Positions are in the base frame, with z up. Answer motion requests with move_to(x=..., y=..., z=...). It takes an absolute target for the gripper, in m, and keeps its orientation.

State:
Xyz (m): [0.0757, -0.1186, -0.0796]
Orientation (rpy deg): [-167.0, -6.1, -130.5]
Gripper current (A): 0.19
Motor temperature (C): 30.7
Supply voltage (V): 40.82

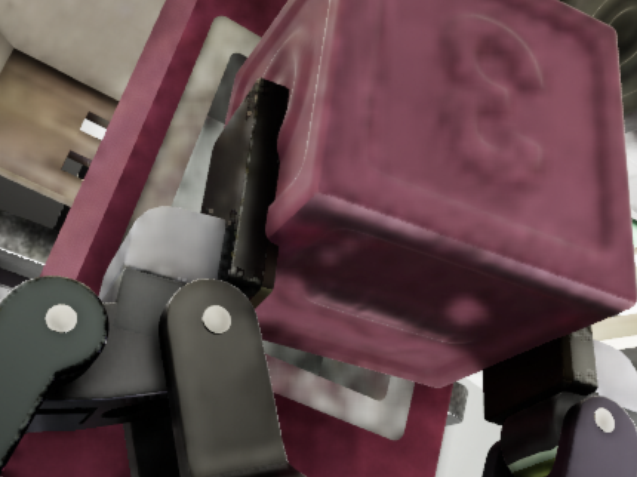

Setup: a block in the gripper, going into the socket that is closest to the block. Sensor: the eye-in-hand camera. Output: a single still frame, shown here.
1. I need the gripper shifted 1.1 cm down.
move_to(x=0.0757, y=-0.1186, z=-0.0906)
